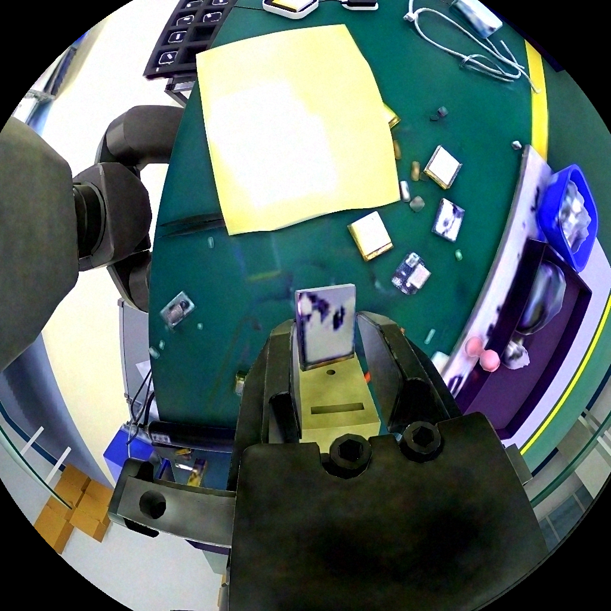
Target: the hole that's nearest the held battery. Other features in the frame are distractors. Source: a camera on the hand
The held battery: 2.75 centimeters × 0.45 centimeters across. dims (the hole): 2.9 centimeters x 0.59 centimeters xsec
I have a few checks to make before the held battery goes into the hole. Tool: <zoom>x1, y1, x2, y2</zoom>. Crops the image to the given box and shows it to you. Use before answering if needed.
<zoom>240, 240, 470, 470</zoom>
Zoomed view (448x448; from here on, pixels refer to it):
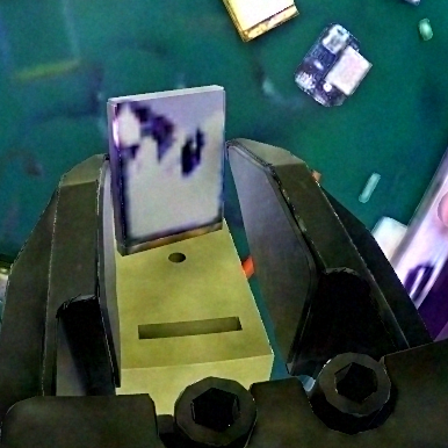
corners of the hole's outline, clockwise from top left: [137, 324], [238, 315], [242, 330], [138, 339]
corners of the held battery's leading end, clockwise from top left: [115, 249], [213, 223], [223, 230], [123, 257]
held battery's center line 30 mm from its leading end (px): [169, 119]
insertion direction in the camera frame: [0.06, 0.93, 0.35]
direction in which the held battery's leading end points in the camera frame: [0.05, 0.97, 0.25]
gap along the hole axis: 31.2 mm
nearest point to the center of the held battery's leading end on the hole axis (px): [191, 238]
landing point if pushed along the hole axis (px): [172, 329]

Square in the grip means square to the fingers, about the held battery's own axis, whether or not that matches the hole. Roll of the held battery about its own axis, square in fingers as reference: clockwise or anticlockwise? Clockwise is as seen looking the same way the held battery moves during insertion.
anticlockwise

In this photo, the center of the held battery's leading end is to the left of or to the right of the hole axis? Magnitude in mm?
left, 4.9 mm

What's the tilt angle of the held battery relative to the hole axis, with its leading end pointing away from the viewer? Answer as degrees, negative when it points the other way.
-6

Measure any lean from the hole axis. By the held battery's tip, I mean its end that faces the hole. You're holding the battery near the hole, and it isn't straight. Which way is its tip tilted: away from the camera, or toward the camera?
toward

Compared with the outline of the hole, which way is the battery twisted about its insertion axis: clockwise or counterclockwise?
It's twisted counterclockwise.
